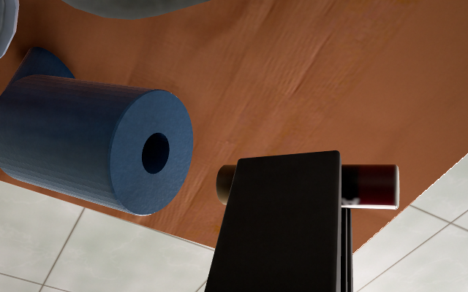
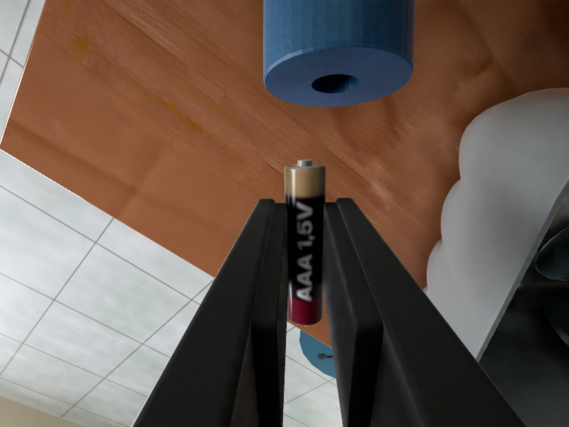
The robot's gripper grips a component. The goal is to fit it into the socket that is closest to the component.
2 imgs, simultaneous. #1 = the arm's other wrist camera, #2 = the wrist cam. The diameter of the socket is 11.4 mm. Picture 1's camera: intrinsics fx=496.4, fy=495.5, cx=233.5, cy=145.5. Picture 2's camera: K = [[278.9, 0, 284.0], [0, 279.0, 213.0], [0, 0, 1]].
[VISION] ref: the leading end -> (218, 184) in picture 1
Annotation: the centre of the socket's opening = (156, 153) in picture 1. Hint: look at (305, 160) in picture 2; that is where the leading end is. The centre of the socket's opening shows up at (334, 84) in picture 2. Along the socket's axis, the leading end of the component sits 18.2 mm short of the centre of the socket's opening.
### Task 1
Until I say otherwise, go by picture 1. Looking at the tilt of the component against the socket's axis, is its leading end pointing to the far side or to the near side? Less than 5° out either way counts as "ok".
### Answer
near side
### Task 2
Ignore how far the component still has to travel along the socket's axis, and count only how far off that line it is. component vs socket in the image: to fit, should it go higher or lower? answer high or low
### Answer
high
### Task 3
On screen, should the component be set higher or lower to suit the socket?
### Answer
higher
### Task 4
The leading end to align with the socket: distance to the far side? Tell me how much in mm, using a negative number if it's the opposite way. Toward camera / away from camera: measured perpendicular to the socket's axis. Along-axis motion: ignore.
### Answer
-5.4
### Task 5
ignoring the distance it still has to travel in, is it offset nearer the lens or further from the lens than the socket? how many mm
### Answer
further from the lens, 5.4 mm
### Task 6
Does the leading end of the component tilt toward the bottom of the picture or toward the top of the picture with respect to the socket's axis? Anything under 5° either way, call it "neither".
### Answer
down
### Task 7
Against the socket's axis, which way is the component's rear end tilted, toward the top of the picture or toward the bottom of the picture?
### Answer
up
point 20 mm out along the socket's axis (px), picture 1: (217, 166)
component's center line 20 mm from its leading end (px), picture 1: (293, 185)
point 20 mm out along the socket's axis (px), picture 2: (333, 167)
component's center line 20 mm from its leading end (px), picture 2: (305, 236)
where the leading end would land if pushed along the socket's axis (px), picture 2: (305, 84)
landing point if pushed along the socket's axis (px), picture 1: (164, 171)
